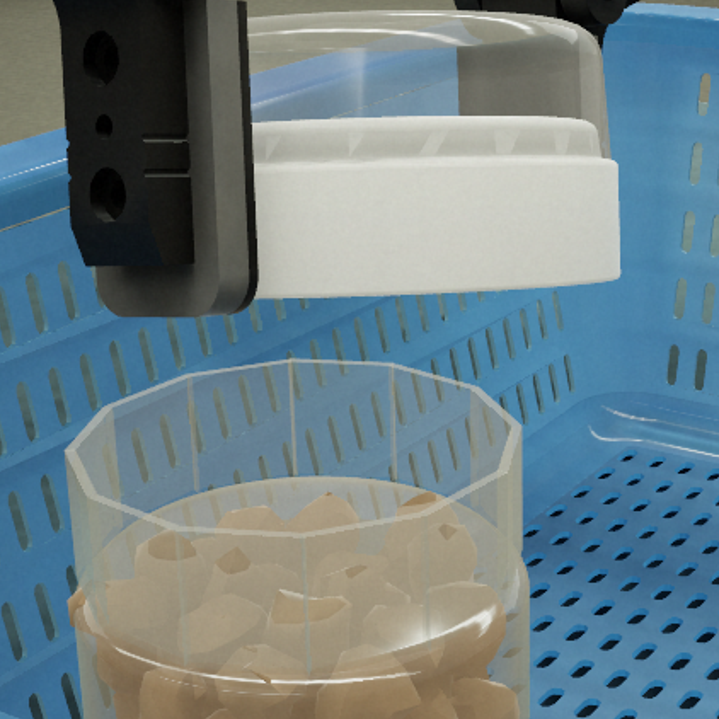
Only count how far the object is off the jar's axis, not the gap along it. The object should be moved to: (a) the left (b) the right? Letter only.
a
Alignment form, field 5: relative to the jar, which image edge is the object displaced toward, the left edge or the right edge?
Right edge
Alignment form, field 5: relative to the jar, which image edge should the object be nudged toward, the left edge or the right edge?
Left edge
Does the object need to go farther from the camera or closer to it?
Closer to the camera, by 12.4 mm.
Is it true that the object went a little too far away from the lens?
Yes
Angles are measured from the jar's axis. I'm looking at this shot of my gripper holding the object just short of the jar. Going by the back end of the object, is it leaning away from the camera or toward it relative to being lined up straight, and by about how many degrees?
Away from the camera, 16°
